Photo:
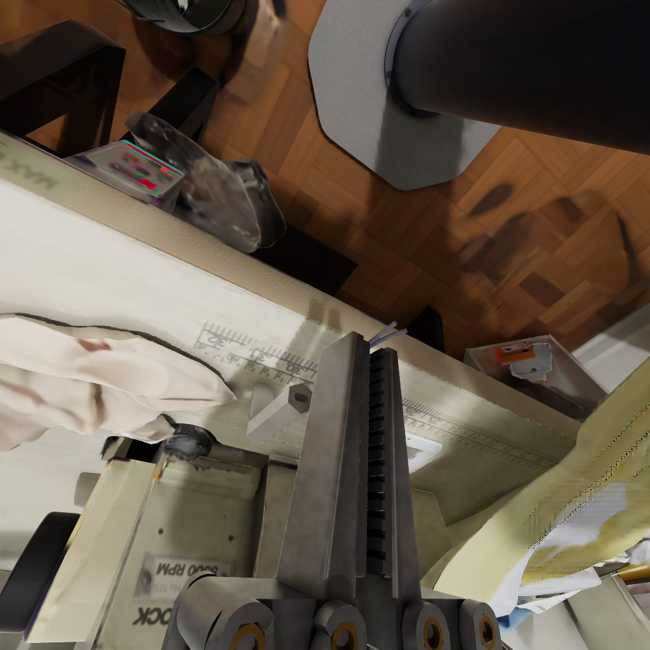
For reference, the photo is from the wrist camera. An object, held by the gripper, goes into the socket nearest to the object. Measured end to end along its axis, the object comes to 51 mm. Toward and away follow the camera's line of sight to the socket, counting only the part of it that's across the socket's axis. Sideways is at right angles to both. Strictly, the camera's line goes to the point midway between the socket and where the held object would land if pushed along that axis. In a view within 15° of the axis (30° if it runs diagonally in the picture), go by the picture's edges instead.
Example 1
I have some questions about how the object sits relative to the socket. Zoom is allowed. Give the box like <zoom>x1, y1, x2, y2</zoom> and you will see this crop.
<zoom>240, 330, 340, 430</zoom>
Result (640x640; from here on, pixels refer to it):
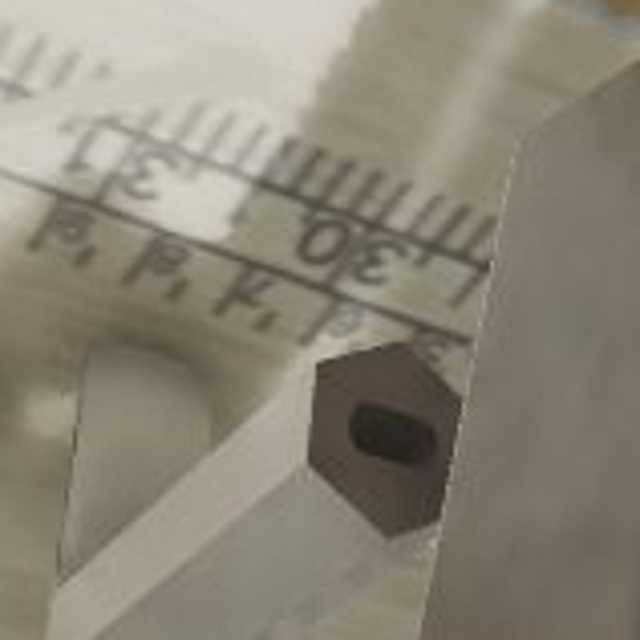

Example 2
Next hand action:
Move the object 0.23 cm further from the camera. Then slide it straight in.
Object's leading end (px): [480, 372]
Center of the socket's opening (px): [394, 436]
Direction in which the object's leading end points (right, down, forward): [-0.54, 0.54, 0.64]
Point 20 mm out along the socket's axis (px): [540, 320]
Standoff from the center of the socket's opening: 1.47 cm
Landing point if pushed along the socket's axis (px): [376, 455]
